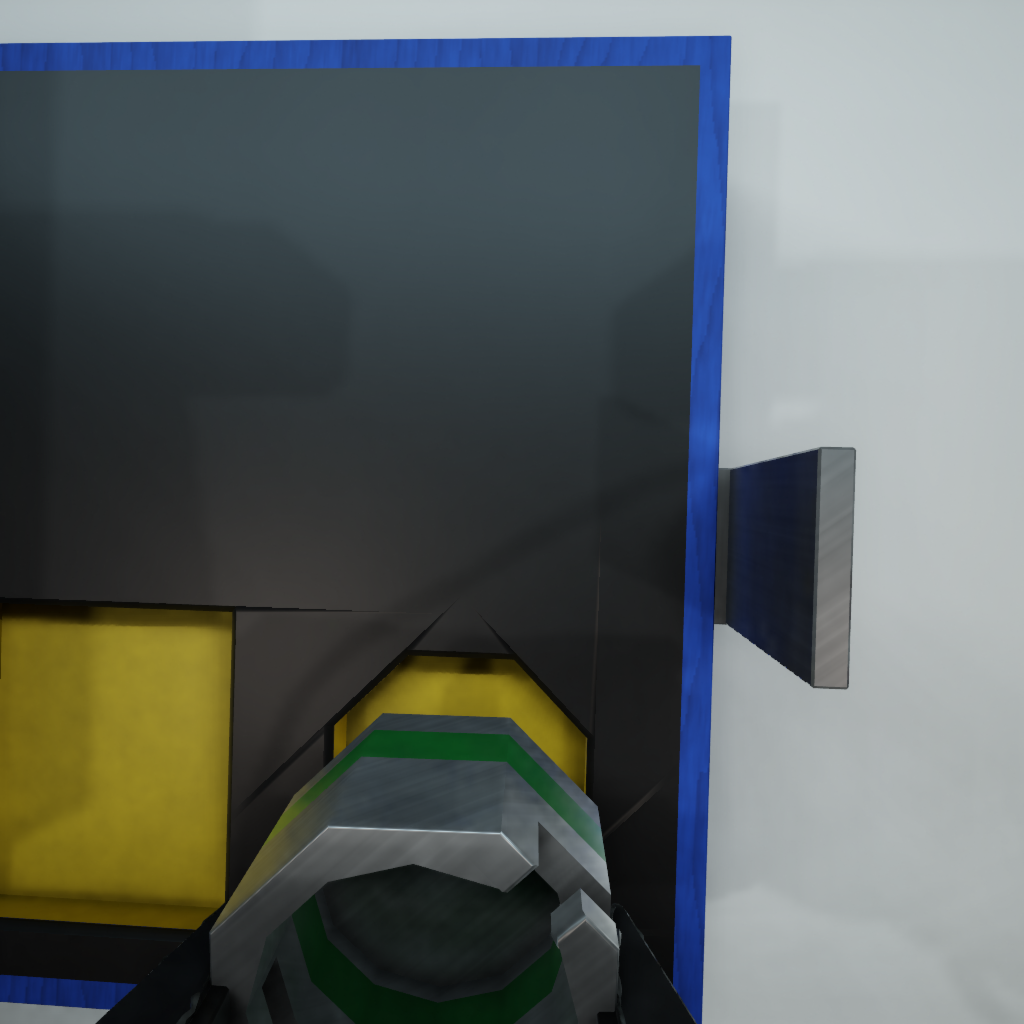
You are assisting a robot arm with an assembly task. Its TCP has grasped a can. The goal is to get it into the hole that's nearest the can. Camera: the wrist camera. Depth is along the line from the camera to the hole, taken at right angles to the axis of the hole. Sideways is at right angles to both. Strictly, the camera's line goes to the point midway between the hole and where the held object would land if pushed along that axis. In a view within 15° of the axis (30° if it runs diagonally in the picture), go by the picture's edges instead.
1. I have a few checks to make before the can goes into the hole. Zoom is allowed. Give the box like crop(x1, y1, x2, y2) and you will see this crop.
crop(150, 414, 760, 1024)
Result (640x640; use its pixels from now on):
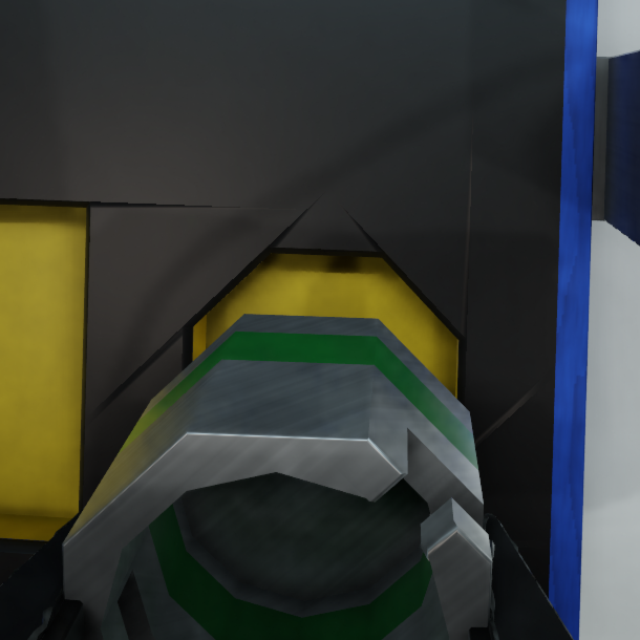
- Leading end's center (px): (309, 466)
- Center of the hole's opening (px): (319, 392)
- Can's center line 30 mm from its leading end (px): (274, 636)
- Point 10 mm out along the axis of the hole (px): (310, 415)
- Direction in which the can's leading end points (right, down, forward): [0.03, -0.13, 0.99]
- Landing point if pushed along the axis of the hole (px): (332, 400)
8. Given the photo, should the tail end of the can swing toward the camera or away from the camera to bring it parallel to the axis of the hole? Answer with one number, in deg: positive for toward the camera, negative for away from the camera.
6
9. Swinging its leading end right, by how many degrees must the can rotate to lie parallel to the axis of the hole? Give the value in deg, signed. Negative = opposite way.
5
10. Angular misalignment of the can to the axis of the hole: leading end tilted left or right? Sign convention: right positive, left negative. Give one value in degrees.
-5
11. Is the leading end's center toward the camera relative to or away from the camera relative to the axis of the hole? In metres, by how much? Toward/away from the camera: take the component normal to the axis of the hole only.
0.000 m
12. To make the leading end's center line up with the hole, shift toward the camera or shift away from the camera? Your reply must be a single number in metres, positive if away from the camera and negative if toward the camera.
0.000
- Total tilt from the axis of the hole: 8 deg
